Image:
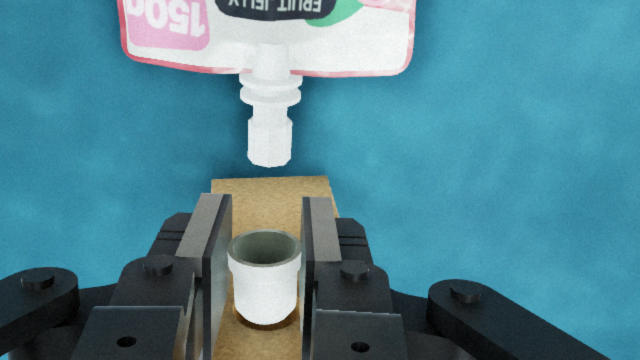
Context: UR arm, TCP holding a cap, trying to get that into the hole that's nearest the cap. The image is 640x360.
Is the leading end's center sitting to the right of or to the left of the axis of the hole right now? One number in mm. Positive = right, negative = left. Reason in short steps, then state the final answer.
Leading end at [265, 308], hole at [267, 306]
Gap along the axis ≈ 1.4 mm
Pushed straight in, it lands at [265, 313]
Its miss has a component of 1.8 px left
Scale that way ≈ 4.22 px/mm
Offset = 1.8 / 4.22 = 0.4 mm
=> -0.4
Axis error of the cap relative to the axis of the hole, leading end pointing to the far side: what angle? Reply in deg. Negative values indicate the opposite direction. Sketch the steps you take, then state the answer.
If it were straight, the cap would be seen about 50° from end-on
It's seen about 54° from end-on
Its rear end leans 54 - 50 = 4° to the far side, so its leading end points to the near side
=> -4
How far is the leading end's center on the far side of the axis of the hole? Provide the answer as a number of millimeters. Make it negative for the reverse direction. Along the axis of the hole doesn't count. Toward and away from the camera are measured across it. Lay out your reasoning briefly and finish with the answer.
Leading end at [265, 308], hole at [267, 306]
Gap along the axis ≈ 1.4 mm
Pushed straight in, it lands at [265, 313]
Its miss has a component of 6.4 px to the near side
Scale that way ≈ 2.75 px/mm
Offset = 6.4 / 2.75 = 2.3 mm
=> -2.3
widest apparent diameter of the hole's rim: 70 px
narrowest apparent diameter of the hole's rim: 46 px
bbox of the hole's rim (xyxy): [232, 284, 302, 331]
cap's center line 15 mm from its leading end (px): [265, 253]
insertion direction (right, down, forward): [-0.04, 0.87, 0.49]
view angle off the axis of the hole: 50°
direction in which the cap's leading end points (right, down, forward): [-0.03, 0.90, 0.42]
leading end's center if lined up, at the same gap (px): [267, 302]
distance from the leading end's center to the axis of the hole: 2.4 mm
